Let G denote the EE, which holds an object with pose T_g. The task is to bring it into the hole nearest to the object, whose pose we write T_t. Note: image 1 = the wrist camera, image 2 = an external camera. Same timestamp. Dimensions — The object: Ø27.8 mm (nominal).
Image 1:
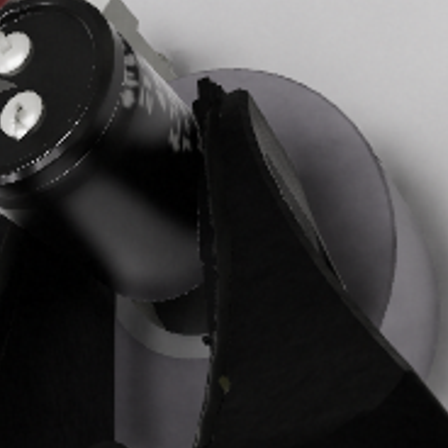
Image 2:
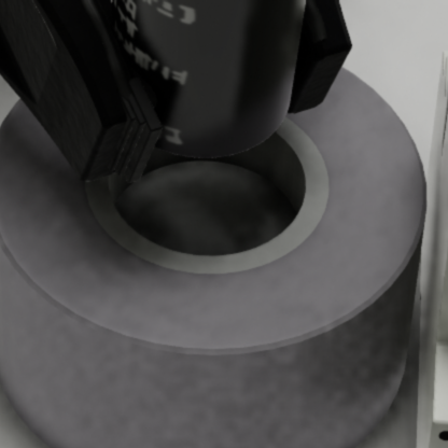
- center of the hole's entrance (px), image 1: (199, 243)
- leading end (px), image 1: (166, 214)
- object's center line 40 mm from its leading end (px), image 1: (31, 95)
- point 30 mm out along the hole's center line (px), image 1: (124, 177)
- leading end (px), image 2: (197, 93)
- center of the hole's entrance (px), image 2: (207, 181)
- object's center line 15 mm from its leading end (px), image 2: (205, 24)
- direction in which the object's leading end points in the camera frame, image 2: [-0.13, 0.61, 0.78]
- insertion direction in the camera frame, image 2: [-0.08, 0.64, 0.77]
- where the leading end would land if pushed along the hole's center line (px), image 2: (193, 175)
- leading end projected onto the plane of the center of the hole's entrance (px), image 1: (208, 251)

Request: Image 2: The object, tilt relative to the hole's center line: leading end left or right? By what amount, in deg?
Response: left, 2.9°

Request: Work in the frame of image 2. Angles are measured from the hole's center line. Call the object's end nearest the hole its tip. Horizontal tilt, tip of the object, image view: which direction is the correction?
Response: Right

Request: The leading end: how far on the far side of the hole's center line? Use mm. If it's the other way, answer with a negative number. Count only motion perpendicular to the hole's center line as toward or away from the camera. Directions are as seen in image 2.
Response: 1.1

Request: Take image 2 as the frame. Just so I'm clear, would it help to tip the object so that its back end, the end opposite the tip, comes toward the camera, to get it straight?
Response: No

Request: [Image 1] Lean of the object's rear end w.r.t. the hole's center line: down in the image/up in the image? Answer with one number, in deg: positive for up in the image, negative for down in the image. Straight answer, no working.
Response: 2.4

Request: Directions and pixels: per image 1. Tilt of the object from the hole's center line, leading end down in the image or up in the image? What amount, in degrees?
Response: down, 2.4°

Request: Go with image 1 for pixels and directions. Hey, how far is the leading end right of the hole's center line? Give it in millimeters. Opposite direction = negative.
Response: 1.7
